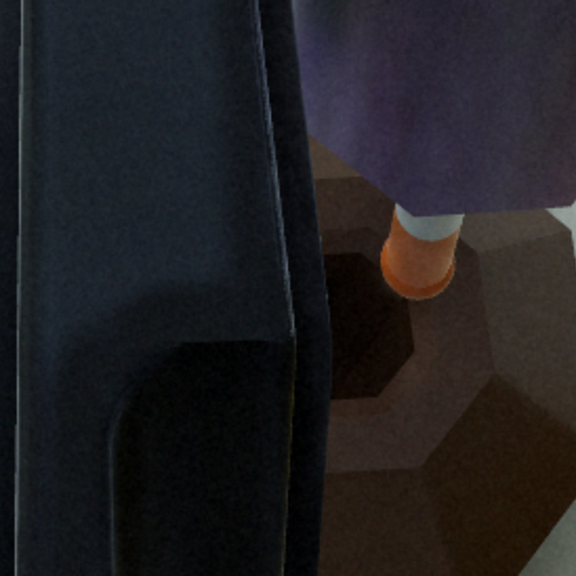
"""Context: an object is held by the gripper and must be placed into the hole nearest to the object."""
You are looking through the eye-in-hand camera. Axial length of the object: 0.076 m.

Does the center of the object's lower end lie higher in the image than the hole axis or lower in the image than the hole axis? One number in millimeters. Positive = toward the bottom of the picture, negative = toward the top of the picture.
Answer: 4
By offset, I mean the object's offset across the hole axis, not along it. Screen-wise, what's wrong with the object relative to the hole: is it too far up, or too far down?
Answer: It's too far down on the screen.
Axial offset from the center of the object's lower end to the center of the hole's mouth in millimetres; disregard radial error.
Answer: 29 mm
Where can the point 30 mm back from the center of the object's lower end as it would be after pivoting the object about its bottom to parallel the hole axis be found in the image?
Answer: (520, 121)
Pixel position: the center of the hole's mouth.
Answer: (342, 320)
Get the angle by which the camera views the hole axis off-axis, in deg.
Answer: 16°
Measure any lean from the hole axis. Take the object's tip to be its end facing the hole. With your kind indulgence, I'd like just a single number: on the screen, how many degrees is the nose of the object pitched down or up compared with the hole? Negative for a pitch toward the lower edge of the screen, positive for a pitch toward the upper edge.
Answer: -3°
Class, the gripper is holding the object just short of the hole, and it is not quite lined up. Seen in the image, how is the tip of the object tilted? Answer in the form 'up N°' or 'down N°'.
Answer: down 3°
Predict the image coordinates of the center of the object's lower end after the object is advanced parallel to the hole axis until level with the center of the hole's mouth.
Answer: (344, 375)
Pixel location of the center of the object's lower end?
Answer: (414, 273)
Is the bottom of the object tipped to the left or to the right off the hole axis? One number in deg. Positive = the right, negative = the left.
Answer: 6
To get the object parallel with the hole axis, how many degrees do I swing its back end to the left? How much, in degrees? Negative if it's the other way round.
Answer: -6
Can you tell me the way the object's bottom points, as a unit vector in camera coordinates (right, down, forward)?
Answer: [0.02, 0.50, 0.87]
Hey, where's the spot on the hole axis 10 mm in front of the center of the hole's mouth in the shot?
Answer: (363, 286)
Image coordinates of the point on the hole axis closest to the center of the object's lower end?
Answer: (411, 211)
